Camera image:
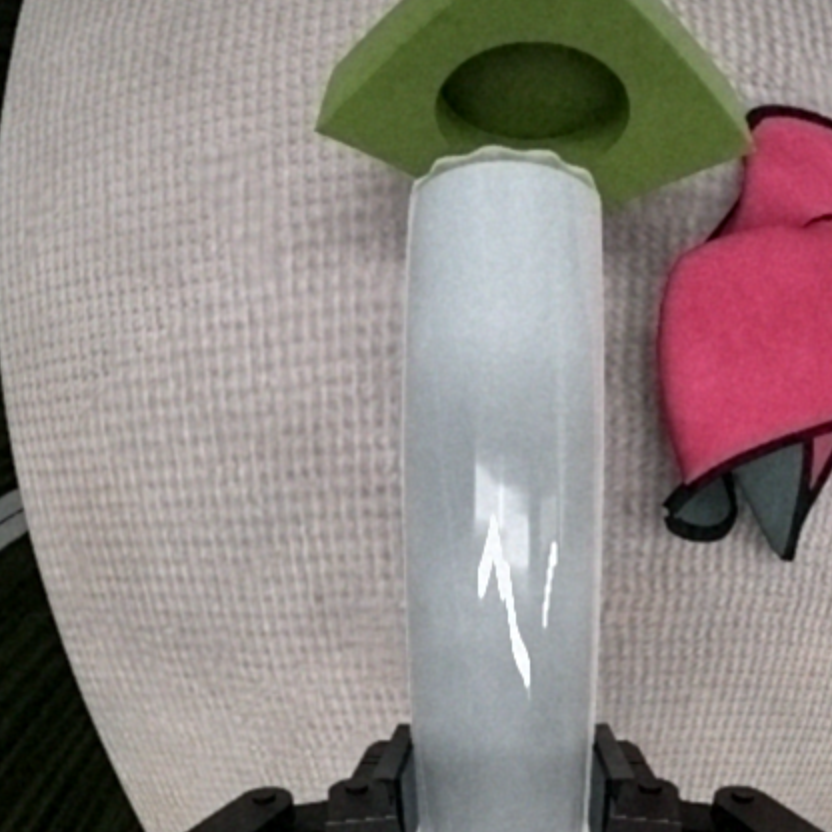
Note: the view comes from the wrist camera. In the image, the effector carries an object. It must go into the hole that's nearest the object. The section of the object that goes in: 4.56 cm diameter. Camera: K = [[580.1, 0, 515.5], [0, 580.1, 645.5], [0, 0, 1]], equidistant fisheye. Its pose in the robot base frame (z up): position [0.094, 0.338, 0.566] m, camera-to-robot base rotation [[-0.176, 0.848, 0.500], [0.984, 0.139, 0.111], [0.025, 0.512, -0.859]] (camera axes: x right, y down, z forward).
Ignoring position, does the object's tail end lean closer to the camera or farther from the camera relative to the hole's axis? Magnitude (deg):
Farther, 14 deg
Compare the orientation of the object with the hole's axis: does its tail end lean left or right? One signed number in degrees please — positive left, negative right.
1
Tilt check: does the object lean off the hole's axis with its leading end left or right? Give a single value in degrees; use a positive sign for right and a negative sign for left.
1
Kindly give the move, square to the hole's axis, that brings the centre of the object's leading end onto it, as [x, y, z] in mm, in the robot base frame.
[-2.6, 6.8, 2.4]
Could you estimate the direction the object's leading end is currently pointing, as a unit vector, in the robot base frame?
[-0.95, -0.16, -0.28]
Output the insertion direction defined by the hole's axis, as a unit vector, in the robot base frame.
[-0.86, -0.15, -0.49]
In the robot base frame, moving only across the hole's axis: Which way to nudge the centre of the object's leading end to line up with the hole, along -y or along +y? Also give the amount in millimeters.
+y, 7 mm
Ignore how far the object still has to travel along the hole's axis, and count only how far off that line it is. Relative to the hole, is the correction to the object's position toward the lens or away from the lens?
Toward the lens
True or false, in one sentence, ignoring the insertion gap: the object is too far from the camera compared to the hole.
True, it is too far from the camera.
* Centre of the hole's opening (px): [532, 113]
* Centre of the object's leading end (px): [505, 192]
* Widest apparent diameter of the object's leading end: 182 px
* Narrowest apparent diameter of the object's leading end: 83 px
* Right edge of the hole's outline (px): [629, 117]
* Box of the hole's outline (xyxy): [435, 41, 629, 174]
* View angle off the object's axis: 60 deg
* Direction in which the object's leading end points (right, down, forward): [0.00, -0.97, -0.26]
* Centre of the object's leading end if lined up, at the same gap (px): [535, 185]
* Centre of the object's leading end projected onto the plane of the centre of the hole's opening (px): [505, 120]
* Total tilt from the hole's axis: 14 deg
